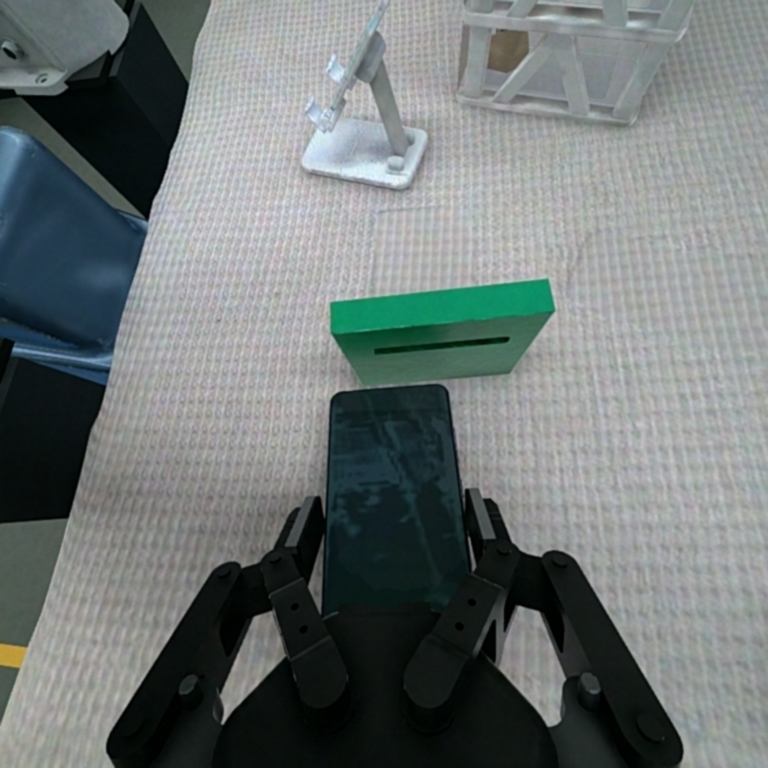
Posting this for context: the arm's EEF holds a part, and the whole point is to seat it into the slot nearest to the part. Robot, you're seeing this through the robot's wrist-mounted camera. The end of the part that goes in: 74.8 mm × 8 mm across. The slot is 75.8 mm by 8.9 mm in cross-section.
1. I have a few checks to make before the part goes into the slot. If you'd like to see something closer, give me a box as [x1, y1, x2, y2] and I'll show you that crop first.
[220, 330, 600, 710]
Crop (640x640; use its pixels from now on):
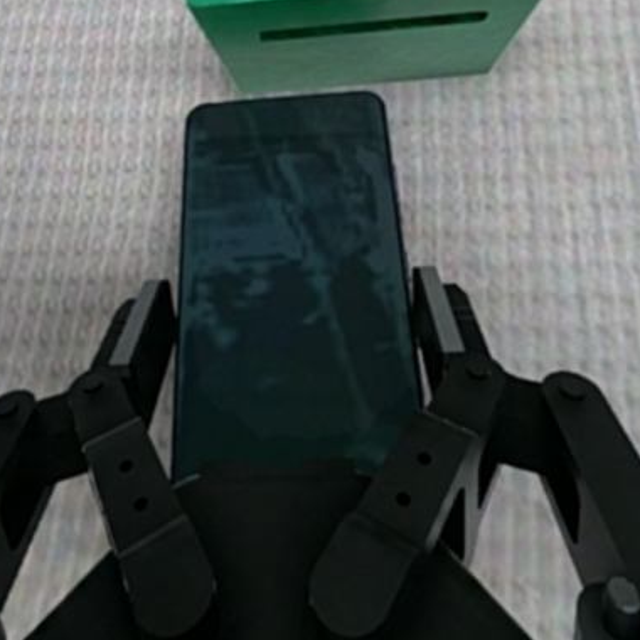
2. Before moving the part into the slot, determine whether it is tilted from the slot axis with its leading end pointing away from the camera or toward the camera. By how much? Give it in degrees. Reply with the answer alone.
away, 10°
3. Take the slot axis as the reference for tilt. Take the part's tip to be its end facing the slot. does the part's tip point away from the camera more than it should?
yes
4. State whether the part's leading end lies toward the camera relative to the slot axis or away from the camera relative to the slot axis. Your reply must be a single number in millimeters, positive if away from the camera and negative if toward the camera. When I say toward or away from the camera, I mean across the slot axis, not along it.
+28.5
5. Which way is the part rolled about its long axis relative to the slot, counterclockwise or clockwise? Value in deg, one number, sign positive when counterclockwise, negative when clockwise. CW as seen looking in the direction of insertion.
-1
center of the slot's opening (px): x=370, y=26
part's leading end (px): x=284, y=98
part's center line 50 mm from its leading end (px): x=289, y=230
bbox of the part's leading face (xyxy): [197, 87, 374, 107]
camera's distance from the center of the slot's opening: 19.8 cm
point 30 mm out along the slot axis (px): x=380, y=113
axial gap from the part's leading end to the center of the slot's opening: 13.7 mm
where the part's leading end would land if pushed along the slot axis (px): x=282, y=64
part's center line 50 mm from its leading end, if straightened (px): x=291, y=234
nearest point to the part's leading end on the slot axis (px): x=374, y=65
